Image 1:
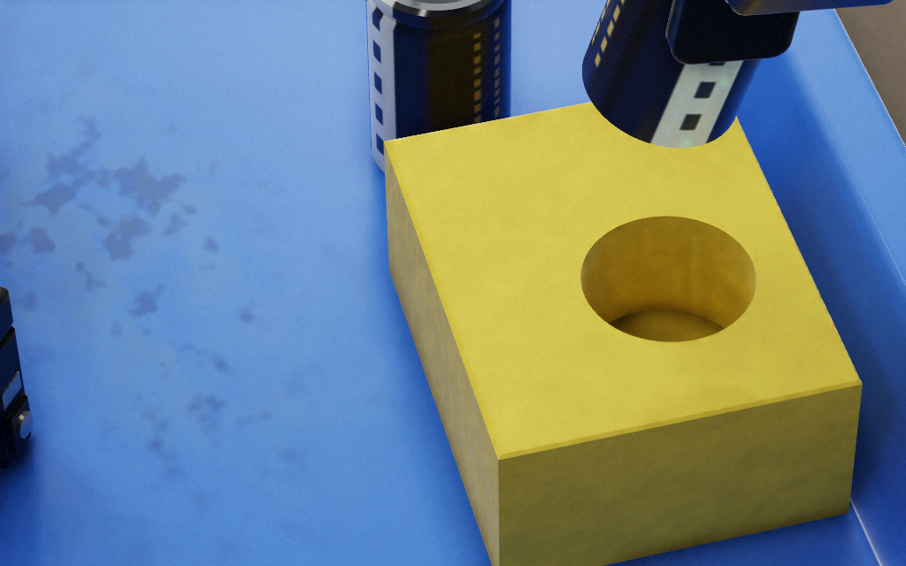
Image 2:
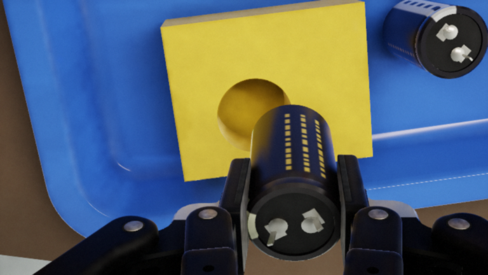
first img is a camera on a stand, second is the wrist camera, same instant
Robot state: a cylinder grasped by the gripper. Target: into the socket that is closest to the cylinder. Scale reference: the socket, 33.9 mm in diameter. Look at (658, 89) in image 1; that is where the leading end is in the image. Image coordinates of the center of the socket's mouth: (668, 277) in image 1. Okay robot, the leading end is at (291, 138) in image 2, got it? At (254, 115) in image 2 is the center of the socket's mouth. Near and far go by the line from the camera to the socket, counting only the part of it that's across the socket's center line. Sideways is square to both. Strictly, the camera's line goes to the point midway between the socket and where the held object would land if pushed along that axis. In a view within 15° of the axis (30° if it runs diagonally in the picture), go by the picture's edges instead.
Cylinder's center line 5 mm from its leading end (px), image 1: (666, 71)
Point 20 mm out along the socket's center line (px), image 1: (671, 204)
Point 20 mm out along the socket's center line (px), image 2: (259, 127)
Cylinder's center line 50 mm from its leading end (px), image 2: (294, 221)
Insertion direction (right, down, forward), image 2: [-0.07, -0.28, 0.96]
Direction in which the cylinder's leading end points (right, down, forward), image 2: [0.05, -0.50, 0.86]
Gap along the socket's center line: 40.4 mm
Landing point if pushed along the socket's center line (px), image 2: (277, 113)
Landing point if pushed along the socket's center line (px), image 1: (653, 241)
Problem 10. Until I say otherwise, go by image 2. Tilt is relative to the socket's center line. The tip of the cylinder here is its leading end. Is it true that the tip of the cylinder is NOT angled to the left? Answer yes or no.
yes
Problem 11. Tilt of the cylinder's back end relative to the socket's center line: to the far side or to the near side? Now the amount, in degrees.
Far side, 10°
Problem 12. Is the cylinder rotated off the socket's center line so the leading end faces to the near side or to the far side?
Near side
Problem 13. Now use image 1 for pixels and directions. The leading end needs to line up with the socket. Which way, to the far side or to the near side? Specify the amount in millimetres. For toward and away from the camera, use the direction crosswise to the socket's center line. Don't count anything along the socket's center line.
Near side, 9.9 mm
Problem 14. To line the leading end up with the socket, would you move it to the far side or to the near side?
Near side
